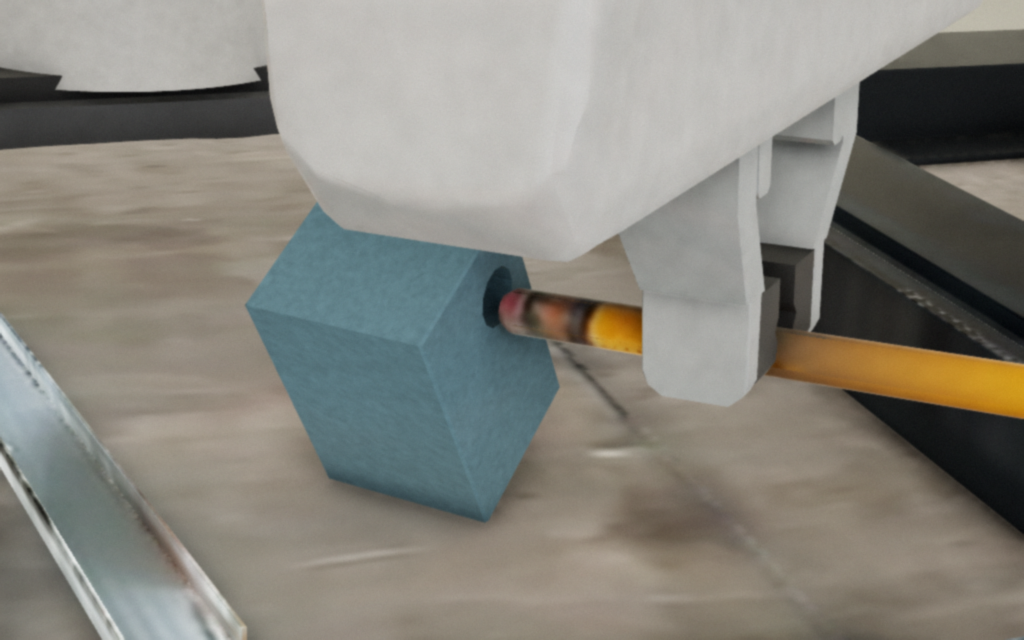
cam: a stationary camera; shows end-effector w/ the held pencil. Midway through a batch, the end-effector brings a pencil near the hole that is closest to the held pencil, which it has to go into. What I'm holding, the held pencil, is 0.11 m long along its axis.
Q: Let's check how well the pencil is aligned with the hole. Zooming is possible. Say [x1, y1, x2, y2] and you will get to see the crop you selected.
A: [440, 210, 640, 410]
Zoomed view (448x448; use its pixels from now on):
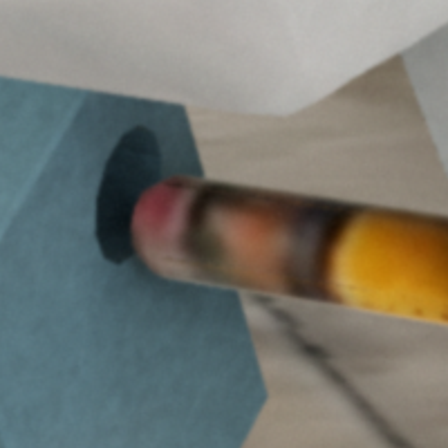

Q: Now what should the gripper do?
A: Swing the pencil's rear end 3° down in the image, pivoting on its leading end. Move the pencil 2 mm up in the image and 4 mm toward the camera. Then guide it straight in.
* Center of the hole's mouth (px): [129, 195]
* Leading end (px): [148, 222]
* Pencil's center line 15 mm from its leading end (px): [318, 249]
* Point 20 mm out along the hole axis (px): [358, 244]
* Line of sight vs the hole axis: 65°
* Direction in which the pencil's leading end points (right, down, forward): [-0.88, -0.14, 0.45]

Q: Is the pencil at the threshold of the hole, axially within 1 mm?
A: Yes
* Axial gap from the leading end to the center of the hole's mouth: 1 mm
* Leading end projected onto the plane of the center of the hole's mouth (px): [142, 221]
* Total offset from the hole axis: 4 mm
